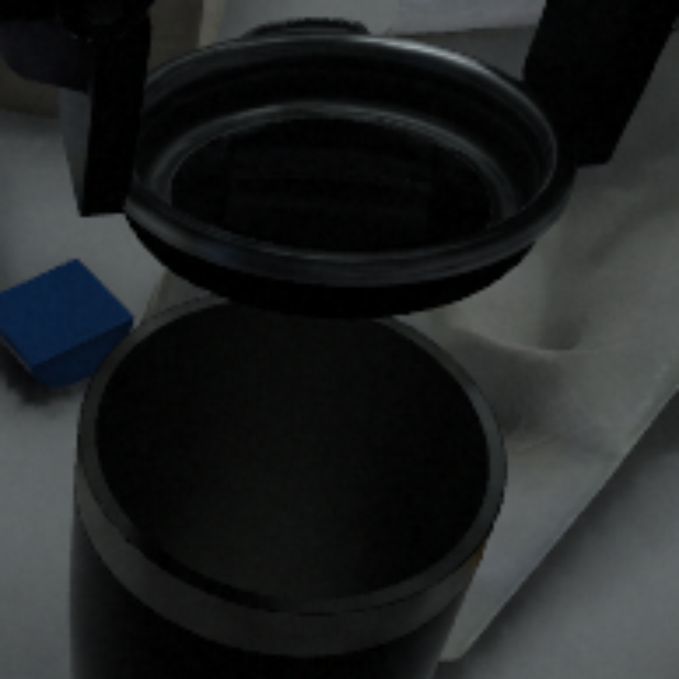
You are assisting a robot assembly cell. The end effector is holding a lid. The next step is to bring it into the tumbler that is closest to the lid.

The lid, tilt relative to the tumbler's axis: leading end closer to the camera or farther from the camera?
Closer
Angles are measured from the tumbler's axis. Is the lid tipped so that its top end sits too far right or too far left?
left
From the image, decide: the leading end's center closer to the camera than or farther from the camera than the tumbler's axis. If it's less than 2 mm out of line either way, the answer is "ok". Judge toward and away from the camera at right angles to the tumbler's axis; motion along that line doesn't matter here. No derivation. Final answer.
Farther
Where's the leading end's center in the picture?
(327, 204)
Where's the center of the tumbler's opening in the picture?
(290, 438)
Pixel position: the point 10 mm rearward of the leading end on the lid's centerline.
(333, 146)
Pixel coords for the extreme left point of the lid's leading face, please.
(125, 183)
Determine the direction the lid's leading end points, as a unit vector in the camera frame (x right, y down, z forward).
[0.04, 0.74, 0.67]
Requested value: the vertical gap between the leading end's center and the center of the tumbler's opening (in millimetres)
35.3
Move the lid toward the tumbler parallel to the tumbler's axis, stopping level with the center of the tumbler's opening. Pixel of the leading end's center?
(294, 359)
